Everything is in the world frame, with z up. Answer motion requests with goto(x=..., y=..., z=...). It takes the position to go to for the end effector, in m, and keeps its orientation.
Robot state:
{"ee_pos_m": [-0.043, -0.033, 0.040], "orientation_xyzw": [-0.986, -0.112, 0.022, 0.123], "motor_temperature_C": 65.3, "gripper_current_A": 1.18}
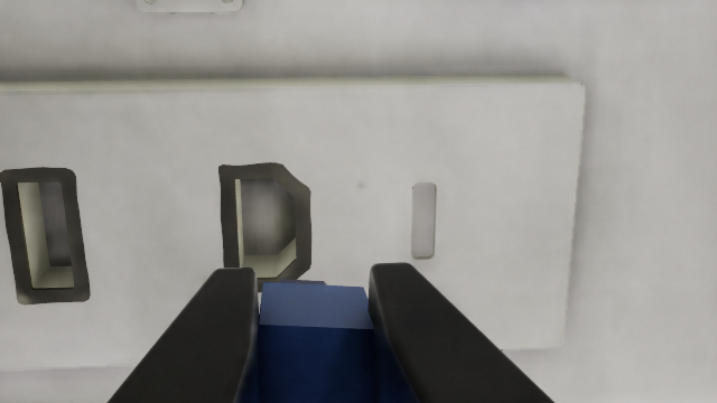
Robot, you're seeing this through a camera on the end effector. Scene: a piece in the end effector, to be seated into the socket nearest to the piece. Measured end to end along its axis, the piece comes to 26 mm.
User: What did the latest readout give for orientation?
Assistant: [-0.986, -0.112, 0.022, 0.123]
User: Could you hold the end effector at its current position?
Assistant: goto(x=-0.043, y=-0.033, z=0.040)
